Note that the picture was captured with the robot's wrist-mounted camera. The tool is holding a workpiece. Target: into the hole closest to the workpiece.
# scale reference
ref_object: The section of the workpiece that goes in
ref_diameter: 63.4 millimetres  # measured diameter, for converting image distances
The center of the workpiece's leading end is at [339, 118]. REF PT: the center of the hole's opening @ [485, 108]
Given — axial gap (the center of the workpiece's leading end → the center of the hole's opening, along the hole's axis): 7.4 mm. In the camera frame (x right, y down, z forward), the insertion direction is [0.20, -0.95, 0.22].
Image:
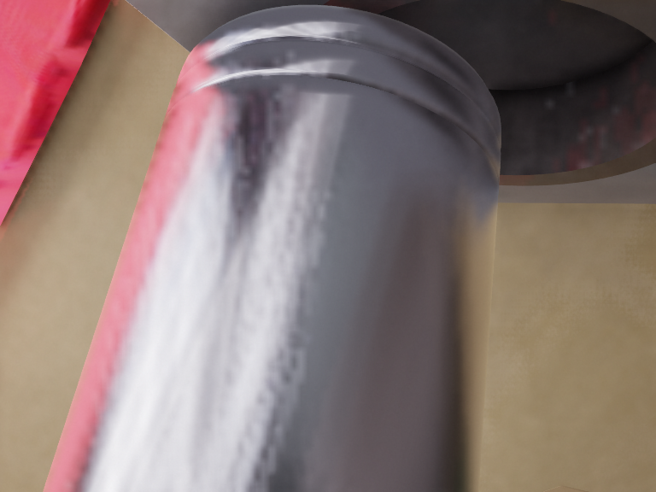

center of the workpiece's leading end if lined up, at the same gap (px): [480, 142]
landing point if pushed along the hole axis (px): [346, 85]
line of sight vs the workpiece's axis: 56°

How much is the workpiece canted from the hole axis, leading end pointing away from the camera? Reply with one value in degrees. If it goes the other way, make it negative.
8

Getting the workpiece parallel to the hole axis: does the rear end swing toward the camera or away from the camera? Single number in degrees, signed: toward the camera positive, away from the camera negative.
-8
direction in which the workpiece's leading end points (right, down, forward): [0.17, -0.92, 0.35]
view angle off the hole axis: 61°
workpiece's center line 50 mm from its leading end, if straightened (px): [284, 365]

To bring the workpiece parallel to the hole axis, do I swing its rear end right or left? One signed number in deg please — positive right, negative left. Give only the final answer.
-2

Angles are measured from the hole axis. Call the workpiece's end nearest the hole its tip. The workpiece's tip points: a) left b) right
a
